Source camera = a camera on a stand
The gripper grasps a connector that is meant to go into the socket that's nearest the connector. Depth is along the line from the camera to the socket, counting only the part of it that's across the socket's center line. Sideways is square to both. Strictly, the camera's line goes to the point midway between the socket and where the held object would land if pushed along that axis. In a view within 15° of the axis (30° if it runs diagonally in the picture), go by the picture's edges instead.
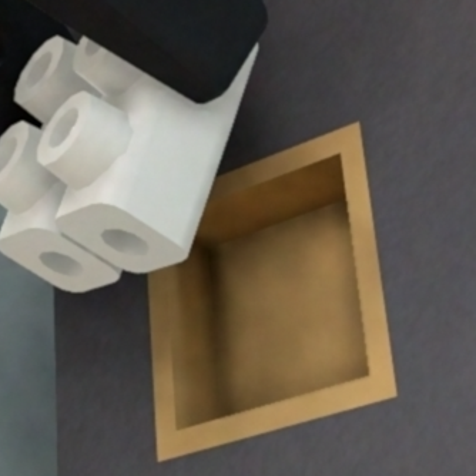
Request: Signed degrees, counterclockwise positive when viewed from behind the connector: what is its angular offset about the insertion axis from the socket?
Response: -15.8

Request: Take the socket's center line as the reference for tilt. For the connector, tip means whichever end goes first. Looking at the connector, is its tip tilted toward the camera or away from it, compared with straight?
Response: toward

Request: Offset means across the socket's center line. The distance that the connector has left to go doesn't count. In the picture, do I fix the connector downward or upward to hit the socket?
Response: Fix it downward in the picture.

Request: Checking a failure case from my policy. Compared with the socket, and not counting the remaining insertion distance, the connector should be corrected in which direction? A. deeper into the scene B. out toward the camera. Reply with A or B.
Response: B

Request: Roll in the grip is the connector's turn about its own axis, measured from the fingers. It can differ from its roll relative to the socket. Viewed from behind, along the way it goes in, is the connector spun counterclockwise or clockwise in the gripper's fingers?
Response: clockwise
